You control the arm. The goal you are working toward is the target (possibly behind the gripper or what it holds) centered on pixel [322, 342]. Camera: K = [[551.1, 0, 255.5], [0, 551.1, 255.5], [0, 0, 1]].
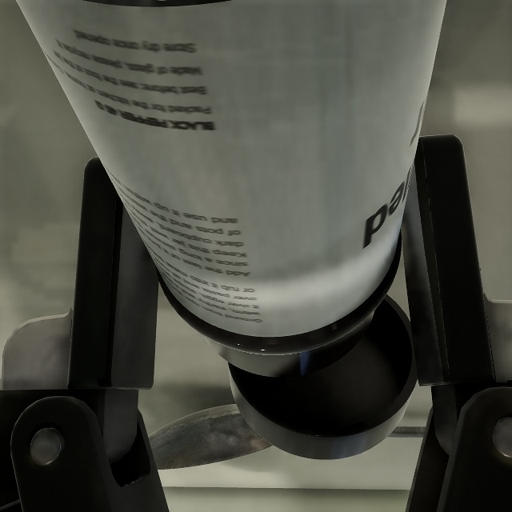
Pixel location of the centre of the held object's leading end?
[282, 288]
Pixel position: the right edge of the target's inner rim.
[412, 349]
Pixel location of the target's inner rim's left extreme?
[235, 336]
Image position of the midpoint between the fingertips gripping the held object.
[270, 155]
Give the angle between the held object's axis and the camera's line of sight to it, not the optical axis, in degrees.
28°
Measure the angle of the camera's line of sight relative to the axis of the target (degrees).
32°
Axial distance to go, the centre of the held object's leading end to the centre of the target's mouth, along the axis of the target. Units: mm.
15.8 mm
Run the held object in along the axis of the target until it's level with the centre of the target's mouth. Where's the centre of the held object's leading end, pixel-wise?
[282, 329]
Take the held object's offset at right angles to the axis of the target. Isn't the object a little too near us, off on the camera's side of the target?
No
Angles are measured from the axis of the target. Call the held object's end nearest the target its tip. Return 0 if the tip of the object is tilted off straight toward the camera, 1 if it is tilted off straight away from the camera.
1
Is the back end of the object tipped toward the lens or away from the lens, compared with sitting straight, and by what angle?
Toward the lens, 10°
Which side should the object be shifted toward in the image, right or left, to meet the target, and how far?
Right, 9.5 mm
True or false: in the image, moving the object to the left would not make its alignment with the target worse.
False
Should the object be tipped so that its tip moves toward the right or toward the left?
Its tip should move toward the left.
